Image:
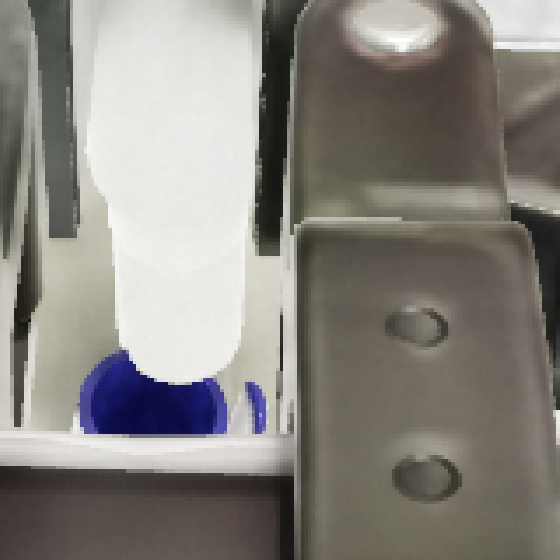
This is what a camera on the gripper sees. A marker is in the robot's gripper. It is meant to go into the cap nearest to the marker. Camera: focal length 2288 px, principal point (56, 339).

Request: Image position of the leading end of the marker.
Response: (179, 329)
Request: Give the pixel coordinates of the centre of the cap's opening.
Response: (153, 409)
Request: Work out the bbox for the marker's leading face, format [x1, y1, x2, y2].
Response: [118, 276, 241, 383]
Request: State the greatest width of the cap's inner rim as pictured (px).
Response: 127 px
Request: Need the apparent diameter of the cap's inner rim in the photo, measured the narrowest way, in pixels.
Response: 110 px
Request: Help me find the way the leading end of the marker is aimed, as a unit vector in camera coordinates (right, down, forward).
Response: [0.05, 0.50, 0.87]
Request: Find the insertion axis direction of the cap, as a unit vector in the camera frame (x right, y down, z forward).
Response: [-0.09, 0.51, 0.86]
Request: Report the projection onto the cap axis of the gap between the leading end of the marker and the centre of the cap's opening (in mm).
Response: 20 mm
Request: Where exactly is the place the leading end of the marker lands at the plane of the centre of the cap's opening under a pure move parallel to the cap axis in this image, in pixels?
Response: (154, 425)
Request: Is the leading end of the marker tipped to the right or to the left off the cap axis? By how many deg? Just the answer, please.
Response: right, 8 degrees
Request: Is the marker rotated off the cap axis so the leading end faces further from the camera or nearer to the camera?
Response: further
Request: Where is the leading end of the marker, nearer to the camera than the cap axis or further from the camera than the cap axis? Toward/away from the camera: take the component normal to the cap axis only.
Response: nearer
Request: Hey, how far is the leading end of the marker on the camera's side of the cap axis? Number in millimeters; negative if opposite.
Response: 2
